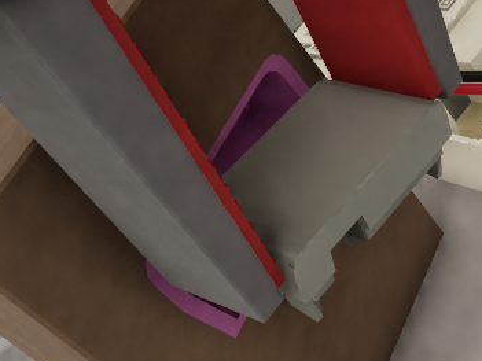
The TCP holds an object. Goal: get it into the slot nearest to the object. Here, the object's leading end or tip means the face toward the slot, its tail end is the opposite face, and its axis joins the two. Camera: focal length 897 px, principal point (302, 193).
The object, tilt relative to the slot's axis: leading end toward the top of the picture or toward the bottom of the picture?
Up

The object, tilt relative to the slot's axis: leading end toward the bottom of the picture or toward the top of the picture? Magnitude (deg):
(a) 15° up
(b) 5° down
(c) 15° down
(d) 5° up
a

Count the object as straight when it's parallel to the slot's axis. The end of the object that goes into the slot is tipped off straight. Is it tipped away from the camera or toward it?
toward

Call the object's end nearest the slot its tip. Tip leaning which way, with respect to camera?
Toward the camera.

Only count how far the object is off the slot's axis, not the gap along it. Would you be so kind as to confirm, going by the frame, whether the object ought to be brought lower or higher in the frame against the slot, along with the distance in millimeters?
Lower, 3 mm

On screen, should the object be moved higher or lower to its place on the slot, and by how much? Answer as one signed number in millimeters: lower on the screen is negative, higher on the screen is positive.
-3 mm

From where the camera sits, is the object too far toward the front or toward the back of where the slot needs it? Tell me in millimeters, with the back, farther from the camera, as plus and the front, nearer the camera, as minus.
-1 mm

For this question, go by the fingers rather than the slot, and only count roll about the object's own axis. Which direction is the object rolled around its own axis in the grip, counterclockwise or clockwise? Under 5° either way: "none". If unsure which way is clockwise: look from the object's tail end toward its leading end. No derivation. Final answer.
none

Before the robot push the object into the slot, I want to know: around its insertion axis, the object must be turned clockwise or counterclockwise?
Counterclockwise

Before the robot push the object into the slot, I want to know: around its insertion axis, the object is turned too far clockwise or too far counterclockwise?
Too far clockwise

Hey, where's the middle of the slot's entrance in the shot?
(252, 193)

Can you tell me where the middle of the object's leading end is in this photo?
(272, 178)

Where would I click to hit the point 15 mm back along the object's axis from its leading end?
(338, 199)

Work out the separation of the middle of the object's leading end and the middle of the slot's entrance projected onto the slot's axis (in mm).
7

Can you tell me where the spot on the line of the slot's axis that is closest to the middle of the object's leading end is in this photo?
(278, 192)

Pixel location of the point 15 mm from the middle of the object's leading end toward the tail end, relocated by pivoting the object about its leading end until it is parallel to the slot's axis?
(338, 176)

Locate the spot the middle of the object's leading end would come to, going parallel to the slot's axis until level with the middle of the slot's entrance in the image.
(246, 179)
